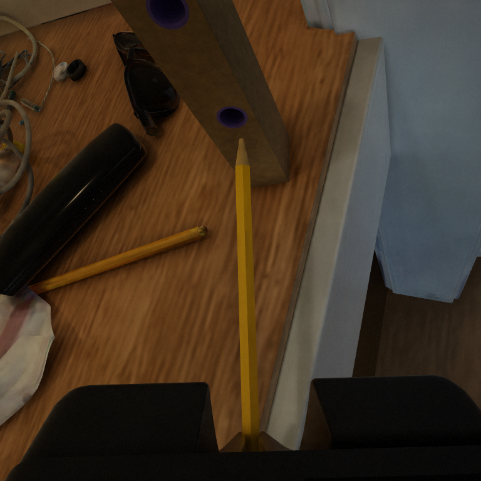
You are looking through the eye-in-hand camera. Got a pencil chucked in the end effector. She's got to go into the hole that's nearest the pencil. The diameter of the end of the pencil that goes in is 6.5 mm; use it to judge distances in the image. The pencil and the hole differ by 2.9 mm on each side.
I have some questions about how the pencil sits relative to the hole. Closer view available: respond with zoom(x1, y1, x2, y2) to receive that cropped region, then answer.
zoom(180, 70, 310, 200)
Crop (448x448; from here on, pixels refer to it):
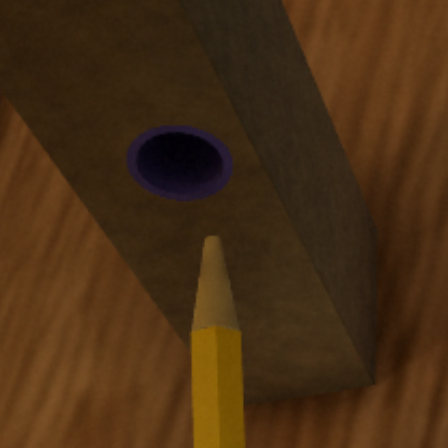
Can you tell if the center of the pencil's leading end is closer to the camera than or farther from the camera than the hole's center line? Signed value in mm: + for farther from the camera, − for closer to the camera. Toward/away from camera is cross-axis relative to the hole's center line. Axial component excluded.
0.9
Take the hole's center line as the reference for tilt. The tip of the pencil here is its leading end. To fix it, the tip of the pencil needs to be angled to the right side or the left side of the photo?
It needs to be angled to the right side.
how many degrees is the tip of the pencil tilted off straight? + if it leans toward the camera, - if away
+9°
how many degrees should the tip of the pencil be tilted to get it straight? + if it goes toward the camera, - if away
-9°
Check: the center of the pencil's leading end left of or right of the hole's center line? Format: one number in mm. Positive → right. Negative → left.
5.4
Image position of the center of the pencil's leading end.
[212, 239]
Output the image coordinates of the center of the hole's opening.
[179, 164]
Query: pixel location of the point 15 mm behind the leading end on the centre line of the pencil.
[215, 340]
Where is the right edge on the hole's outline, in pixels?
[223, 168]
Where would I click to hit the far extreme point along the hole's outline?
[177, 193]
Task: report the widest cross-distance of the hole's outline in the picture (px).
88
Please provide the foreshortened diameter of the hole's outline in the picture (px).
61
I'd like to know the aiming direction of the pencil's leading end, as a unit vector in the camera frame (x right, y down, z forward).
[-0.03, -0.97, 0.24]
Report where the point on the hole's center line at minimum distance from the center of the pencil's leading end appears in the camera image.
[173, 231]
